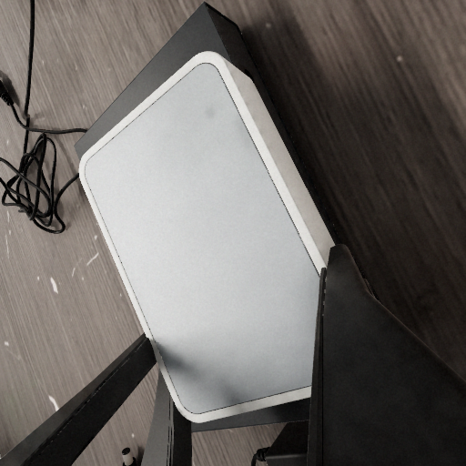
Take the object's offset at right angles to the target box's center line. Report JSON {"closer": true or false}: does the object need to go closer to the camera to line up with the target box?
{"closer": false}

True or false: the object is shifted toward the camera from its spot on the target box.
True

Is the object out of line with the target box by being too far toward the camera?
Yes

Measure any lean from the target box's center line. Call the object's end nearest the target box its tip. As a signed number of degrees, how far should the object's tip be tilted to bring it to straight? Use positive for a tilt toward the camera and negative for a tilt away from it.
+6.7°

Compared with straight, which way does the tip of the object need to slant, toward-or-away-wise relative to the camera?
Toward the camera

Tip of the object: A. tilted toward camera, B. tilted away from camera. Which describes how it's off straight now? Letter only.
B
